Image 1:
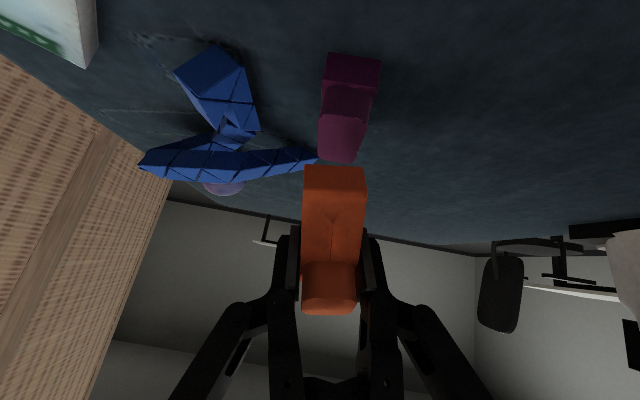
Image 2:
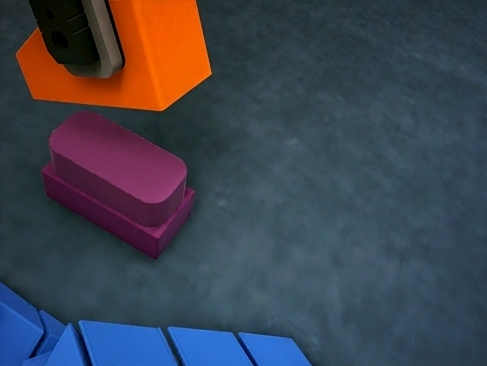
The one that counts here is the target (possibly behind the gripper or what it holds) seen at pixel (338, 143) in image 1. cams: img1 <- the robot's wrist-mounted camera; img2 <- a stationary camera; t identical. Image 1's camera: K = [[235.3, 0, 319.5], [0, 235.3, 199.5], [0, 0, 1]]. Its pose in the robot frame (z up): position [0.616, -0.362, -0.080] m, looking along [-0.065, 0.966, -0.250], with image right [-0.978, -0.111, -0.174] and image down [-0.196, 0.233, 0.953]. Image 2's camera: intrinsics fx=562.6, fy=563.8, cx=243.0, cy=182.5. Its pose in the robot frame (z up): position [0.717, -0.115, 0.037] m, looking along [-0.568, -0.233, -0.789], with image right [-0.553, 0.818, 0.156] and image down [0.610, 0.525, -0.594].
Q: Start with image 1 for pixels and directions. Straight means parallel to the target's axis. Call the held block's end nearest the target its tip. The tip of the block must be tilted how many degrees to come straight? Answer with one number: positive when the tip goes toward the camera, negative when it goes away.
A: +26°
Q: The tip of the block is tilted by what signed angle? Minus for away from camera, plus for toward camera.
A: -26°
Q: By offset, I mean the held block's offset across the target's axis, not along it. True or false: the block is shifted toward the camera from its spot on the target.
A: False
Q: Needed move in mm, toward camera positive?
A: 2.0 mm
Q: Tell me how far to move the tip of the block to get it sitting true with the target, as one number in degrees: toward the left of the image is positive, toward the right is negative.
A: -9°
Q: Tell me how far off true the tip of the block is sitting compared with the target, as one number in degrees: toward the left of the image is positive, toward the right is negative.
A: 9°
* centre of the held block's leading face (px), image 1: (328, 204)
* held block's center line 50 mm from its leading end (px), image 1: (330, 283)
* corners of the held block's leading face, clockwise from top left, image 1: (304, 163), (363, 166), (345, 232), (302, 231)
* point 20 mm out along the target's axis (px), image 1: (333, 171)
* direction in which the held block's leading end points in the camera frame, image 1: [0.00, -0.76, 0.65]
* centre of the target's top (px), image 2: (118, 154)
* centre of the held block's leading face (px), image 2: (120, 87)
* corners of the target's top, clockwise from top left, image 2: (39, 142), (82, 103), (195, 165), (158, 210)
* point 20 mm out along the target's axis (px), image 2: (117, 122)
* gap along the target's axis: 41.0 mm
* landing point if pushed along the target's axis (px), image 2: (122, 156)
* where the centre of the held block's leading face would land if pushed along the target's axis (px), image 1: (338, 145)
